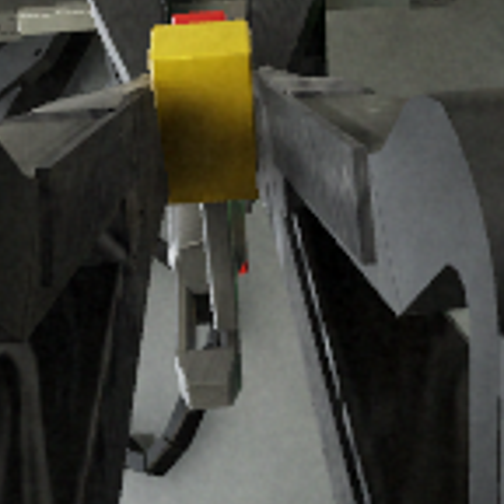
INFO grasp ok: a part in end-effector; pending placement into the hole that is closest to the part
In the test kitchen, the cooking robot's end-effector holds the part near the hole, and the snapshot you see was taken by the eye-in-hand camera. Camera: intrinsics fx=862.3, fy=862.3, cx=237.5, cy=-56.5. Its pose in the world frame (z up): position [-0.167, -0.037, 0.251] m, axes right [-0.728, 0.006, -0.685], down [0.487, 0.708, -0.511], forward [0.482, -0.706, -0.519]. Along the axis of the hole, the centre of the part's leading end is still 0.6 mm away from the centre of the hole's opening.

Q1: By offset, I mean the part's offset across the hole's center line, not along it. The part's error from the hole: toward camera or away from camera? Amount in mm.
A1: Toward camera, 2 mm.

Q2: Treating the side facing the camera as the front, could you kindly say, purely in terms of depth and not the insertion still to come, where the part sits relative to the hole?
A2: In front of it

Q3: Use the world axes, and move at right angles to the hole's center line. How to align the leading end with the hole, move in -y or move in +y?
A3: -y

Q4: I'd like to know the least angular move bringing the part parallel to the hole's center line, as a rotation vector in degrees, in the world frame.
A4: [-2, 0, -2]

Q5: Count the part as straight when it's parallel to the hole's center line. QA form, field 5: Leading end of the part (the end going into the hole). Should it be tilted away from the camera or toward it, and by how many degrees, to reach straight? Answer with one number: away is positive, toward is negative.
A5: 2.8°

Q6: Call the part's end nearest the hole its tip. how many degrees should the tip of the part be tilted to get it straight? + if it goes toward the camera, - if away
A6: -2.8°

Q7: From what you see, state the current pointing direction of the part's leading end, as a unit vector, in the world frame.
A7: [0.60, 0.33, -0.73]

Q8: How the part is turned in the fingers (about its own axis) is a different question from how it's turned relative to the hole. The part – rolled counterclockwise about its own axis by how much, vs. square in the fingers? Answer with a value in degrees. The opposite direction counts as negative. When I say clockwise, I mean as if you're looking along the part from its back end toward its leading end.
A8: -0.6
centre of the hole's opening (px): [206, 315]
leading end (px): [227, 321]
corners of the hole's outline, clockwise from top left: [190, 288], [220, 285], [222, 344], [190, 347]
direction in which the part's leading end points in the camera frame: [0.06, 0.90, 0.43]
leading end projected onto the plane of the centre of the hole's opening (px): [227, 324]
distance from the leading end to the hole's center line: 4 mm
